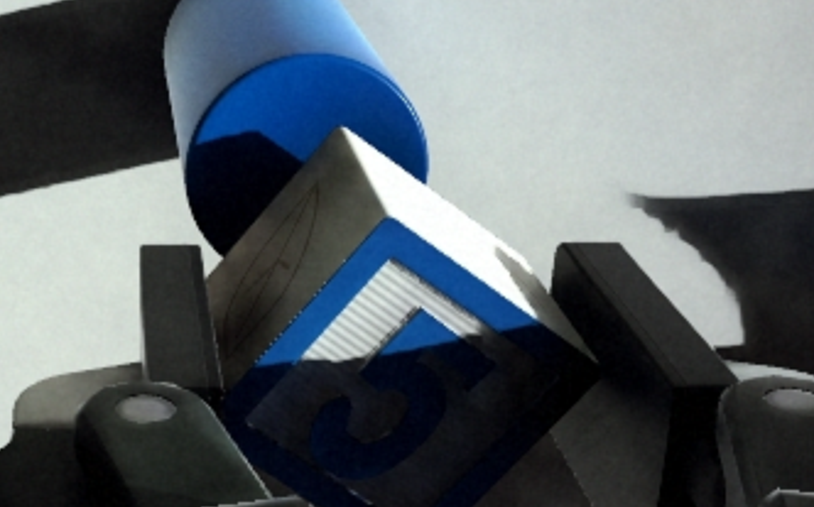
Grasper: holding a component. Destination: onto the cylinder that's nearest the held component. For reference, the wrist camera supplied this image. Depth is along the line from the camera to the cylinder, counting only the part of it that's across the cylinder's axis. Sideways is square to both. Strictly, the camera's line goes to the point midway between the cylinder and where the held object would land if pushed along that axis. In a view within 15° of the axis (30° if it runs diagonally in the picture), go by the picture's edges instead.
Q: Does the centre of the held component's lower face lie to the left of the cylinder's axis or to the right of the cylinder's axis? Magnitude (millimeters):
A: 0.4 mm right

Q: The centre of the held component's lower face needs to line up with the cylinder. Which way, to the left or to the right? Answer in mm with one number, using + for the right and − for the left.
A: -0.4

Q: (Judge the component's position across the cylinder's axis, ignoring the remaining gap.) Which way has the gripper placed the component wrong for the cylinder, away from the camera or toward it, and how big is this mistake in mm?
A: Away from the camera, 13.3 mm.

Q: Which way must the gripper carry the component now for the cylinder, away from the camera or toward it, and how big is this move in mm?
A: Toward the camera, 13.3 mm.

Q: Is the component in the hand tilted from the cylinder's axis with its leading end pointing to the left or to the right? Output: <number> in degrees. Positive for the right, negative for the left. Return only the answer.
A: -1

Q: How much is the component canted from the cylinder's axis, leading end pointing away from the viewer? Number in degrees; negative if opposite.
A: -1

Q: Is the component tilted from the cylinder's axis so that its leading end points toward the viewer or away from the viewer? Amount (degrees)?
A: 1° toward
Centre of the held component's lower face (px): (351, 284)
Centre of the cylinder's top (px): (306, 174)
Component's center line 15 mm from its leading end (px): (373, 339)
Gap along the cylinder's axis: 5.3 mm
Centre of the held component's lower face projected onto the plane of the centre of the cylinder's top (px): (345, 267)
